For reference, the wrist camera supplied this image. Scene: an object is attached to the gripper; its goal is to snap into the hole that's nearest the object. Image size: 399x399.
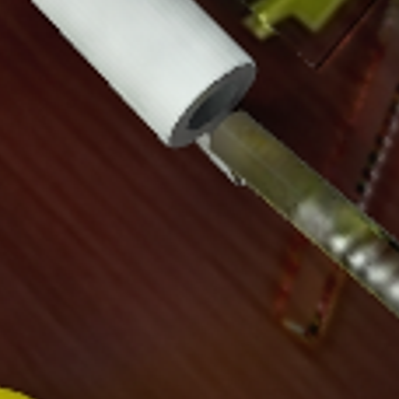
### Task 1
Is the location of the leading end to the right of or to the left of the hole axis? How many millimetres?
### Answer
left, 1.1 mm
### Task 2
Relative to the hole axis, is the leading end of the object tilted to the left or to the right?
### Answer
left
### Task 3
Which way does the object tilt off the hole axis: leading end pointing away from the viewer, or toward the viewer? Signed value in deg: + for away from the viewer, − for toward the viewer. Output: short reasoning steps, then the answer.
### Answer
If it were straight, the object would be seen about 74° from end-on
It's seen about 68° from end-on
Its back end leans 74 - 68 = 6° toward the viewer, so its leading end points away from the viewer
So: +6
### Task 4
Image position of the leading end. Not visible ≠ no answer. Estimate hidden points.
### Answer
(226, 131)
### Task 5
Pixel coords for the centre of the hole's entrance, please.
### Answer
(213, 106)
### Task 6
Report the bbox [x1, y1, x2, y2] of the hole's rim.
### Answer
[187, 80, 238, 130]
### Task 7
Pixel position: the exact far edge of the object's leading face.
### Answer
(233, 137)
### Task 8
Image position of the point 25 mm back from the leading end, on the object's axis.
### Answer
(360, 244)
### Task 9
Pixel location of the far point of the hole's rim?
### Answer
(219, 113)
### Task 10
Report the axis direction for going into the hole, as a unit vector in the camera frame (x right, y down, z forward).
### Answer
[-0.67, -0.68, 0.29]
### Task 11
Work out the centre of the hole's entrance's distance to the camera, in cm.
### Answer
16.5 cm
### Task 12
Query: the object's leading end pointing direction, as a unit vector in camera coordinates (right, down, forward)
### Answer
[-0.71, -0.59, 0.39]
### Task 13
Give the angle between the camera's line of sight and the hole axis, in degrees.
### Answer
73 deg
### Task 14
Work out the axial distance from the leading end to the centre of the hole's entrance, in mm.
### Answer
4.0 mm
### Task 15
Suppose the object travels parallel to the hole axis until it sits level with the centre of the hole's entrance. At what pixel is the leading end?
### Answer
(208, 111)
